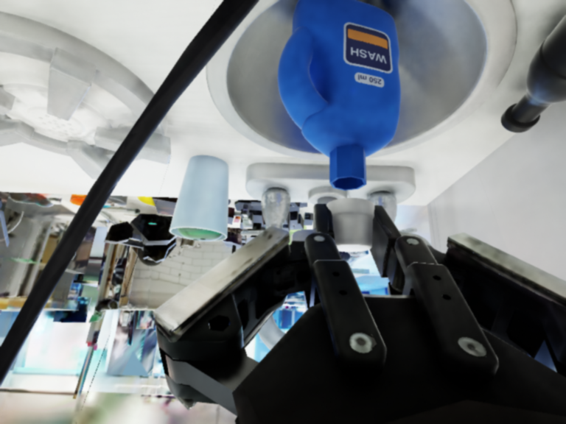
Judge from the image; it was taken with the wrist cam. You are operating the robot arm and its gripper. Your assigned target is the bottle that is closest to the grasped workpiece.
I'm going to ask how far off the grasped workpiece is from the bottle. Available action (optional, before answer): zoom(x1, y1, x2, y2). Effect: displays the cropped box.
zoom(290, 160, 400, 270)
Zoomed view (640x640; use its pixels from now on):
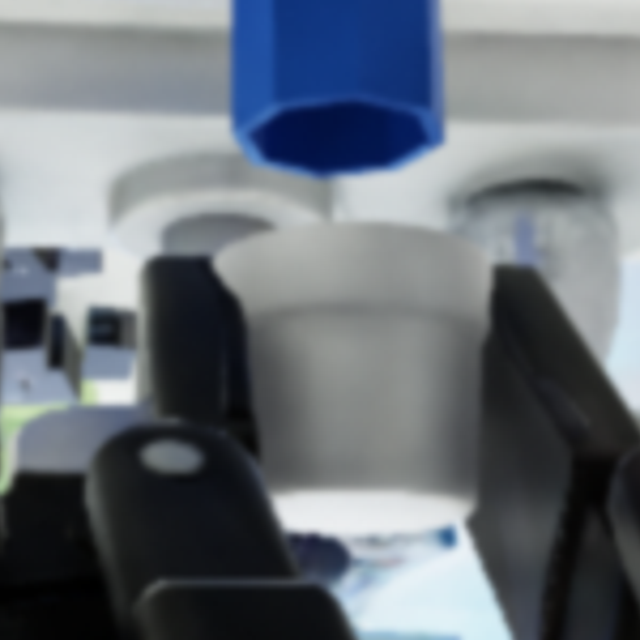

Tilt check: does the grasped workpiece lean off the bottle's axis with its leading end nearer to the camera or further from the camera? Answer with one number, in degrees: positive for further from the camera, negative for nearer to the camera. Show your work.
If it were straight, the grasped workpiece would be seen about 70° from end-on
It's seen about 71° from end-on
Its rear end leans 71 - 70 = 1° further from the camera, so its leading end points nearer to the camera
Final answer: -1

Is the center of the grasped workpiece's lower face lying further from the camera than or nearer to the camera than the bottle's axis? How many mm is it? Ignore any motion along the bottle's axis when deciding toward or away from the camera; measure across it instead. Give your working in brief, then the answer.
Leading end at [347, 268], bottle at [338, 139]
Gap along the axis ≈ 13.6 mm
Pushed straight on, it lands at [344, 132]
Its miss has a component of 6.7 px nearer to the camera
Scale that way ≈ 4.28 px/mm
Offset = 6.7 / 4.28 = 1.6 mm
Final answer: 1.6 mm nearer

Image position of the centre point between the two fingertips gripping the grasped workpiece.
[331, 349]

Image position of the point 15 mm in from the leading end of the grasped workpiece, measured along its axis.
[350, 426]

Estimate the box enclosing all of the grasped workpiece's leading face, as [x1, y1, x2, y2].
[208, 219, 491, 310]

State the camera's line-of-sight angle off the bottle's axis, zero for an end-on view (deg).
66

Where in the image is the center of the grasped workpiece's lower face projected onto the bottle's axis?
[340, 273]
